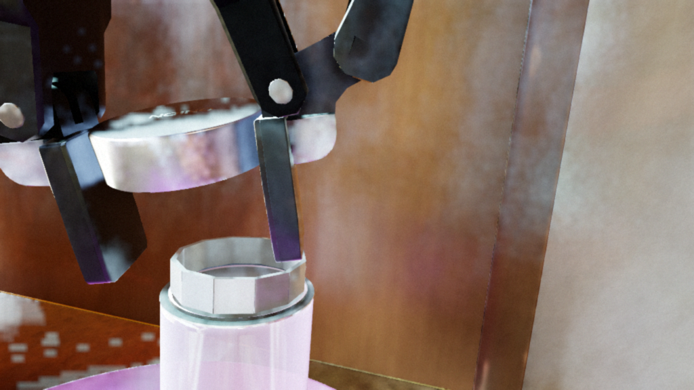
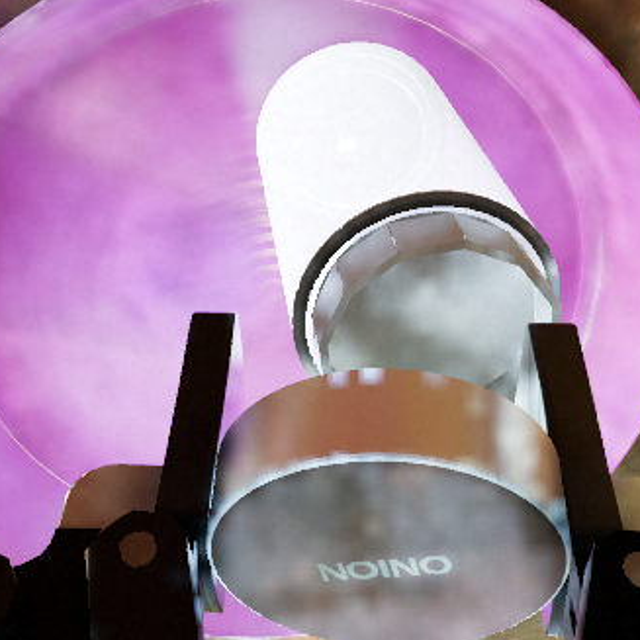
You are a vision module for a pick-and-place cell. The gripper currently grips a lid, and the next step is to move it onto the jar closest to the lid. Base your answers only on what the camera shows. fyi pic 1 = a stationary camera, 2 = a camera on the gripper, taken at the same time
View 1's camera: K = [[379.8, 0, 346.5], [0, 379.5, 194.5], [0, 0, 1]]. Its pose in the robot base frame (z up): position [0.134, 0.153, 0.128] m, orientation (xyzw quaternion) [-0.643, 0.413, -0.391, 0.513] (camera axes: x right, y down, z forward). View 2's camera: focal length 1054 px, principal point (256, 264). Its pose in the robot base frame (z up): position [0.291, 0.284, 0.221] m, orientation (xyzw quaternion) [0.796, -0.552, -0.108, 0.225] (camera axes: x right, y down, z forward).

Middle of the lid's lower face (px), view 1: (194, 159)
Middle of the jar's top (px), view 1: (241, 254)
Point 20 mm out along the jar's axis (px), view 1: (243, 186)
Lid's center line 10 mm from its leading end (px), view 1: (185, 123)
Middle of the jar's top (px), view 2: (441, 351)
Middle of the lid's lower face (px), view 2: (385, 477)
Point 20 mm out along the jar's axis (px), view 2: (475, 433)
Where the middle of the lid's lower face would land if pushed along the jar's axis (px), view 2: (352, 361)
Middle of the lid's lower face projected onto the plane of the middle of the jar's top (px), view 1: (193, 252)
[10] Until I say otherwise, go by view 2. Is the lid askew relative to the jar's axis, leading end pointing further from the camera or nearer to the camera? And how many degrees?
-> Nearer, 12°
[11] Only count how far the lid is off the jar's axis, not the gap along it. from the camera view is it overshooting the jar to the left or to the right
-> to the left
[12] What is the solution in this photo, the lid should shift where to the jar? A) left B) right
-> B
